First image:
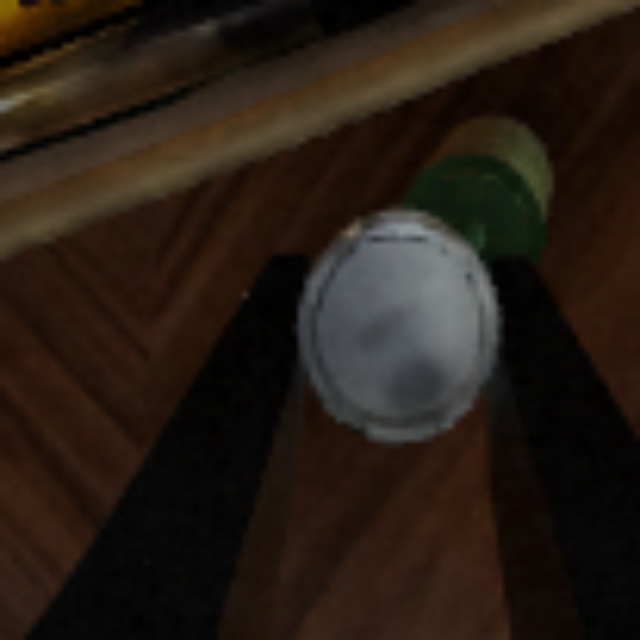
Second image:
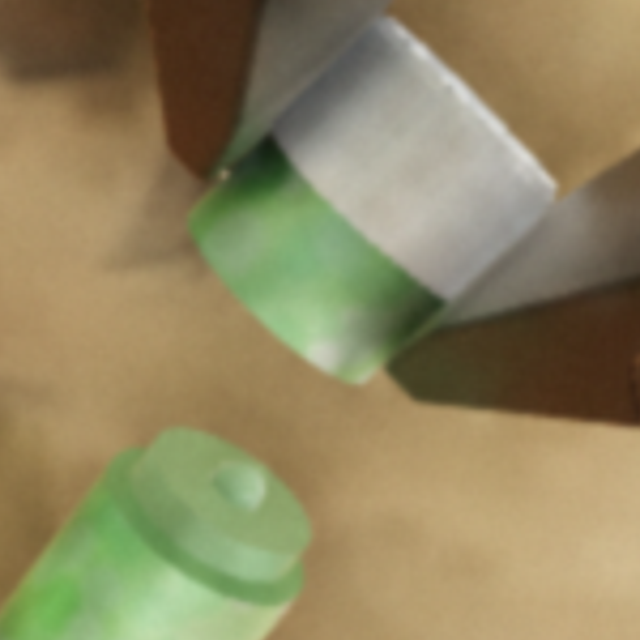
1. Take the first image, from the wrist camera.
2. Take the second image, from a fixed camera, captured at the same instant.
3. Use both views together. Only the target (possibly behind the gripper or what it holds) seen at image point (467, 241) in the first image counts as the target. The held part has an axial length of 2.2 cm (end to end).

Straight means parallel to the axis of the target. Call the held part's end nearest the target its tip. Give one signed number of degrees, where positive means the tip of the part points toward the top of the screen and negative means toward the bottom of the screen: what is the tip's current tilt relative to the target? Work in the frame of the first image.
-7.4
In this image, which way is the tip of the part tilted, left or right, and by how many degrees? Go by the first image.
Left, 7.0 degrees
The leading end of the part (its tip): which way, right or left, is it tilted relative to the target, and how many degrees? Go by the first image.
Left, 7.0°
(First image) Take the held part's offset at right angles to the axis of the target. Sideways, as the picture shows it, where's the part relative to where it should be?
Too far left
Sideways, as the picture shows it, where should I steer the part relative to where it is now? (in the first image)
Further right
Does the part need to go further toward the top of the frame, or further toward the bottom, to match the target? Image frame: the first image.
Further toward the top
